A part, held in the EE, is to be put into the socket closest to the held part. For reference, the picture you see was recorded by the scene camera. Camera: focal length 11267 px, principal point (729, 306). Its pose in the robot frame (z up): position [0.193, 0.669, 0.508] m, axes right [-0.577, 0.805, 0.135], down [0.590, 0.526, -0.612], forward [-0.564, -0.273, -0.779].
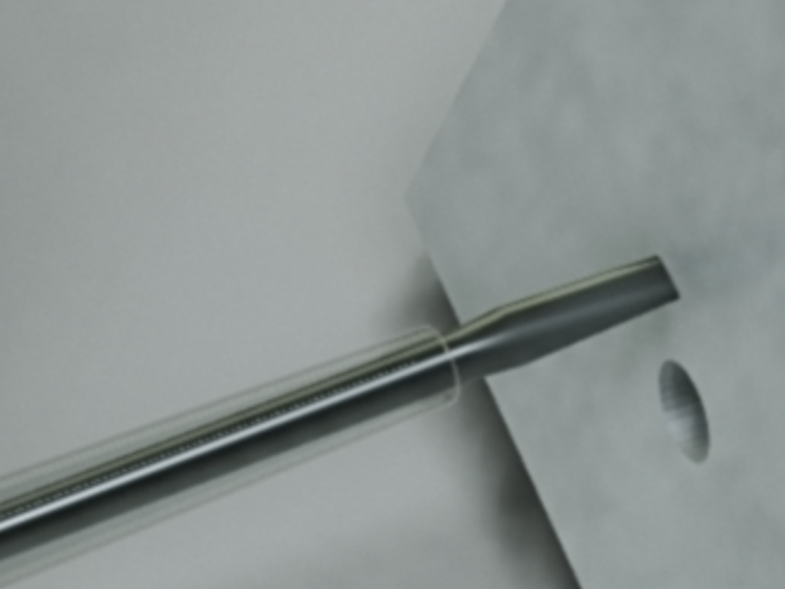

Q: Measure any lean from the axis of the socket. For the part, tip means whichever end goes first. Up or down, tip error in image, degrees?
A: Up 3.0°
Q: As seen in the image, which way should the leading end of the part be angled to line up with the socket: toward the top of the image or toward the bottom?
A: bottom
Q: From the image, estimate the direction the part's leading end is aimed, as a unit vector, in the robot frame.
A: [-0.89, 0.45, 0.08]
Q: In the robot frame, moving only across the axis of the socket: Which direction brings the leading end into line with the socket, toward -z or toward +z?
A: -z
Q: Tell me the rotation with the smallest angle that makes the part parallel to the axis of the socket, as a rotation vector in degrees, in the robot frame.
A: [-2, -4, -1]
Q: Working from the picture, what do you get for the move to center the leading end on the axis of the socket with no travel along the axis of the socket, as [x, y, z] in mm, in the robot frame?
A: [1.4, 2.7, -8.5]
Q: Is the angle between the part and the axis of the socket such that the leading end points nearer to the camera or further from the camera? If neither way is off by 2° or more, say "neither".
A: Nearer
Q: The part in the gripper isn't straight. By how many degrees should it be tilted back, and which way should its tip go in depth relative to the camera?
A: 3.6°, tip away from the camera
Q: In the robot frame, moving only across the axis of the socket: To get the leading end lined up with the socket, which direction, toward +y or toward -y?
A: +y
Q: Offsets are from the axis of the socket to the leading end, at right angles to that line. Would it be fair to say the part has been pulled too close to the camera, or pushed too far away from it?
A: pulled
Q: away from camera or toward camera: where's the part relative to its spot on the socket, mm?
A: toward camera, 5.5 mm
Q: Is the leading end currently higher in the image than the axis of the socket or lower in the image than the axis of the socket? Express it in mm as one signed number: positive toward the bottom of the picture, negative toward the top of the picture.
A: -7.2
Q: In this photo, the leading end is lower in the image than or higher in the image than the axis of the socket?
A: Higher
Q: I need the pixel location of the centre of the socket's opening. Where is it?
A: (684, 411)
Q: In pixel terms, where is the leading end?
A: (668, 276)
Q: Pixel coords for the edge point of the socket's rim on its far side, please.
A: (665, 417)
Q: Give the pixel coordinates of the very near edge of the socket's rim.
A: (703, 405)
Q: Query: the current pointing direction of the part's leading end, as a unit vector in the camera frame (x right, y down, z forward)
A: [0.88, -0.34, 0.32]
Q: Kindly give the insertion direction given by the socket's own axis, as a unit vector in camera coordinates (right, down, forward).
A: [0.88, -0.28, 0.38]
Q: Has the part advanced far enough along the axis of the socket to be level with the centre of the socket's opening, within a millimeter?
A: Yes
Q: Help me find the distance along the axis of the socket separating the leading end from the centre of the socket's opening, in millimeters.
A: 0.7 mm
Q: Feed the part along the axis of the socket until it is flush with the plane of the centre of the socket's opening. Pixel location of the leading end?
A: (679, 272)
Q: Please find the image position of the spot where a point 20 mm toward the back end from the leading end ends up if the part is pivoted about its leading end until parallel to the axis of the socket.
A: (333, 384)
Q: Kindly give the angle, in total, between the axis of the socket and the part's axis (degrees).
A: 4.6°
